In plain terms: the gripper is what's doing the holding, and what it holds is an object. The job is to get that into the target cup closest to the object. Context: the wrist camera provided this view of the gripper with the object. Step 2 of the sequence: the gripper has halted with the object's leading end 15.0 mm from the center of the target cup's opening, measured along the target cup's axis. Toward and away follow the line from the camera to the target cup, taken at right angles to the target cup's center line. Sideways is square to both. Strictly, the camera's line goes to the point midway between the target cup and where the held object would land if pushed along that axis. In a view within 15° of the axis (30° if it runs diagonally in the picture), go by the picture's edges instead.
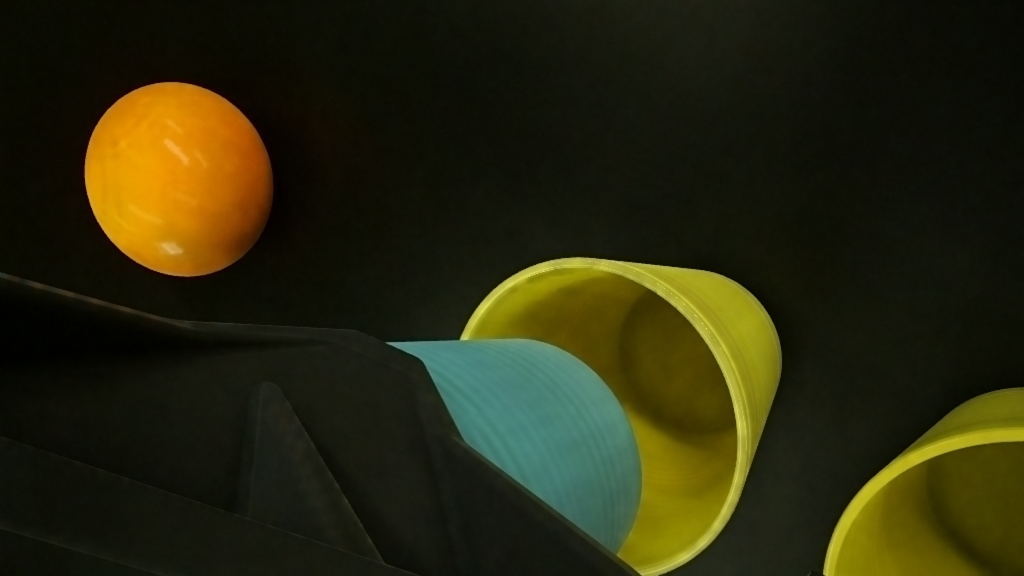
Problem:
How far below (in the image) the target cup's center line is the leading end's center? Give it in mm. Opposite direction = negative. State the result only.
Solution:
0.8

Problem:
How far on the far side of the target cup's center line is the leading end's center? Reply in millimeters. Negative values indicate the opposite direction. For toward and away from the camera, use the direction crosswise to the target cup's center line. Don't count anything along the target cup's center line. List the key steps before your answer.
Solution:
Leading end at [531, 457], target cup at [583, 421]
Gap along the axis ≈ 15.0 mm
Pushed straight in, it lands at [561, 438]
Its miss has a component of 27.4 px further from the camera
Scale that way ≈ 3.55 px/mm
Offset = 27.4 / 3.55 = 7.7 mm
Final answer: 7.7
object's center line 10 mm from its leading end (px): [508, 471]
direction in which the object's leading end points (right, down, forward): [0.52, -0.11, 0.85]
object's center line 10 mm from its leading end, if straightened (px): [508, 471]
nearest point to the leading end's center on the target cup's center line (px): [554, 439]
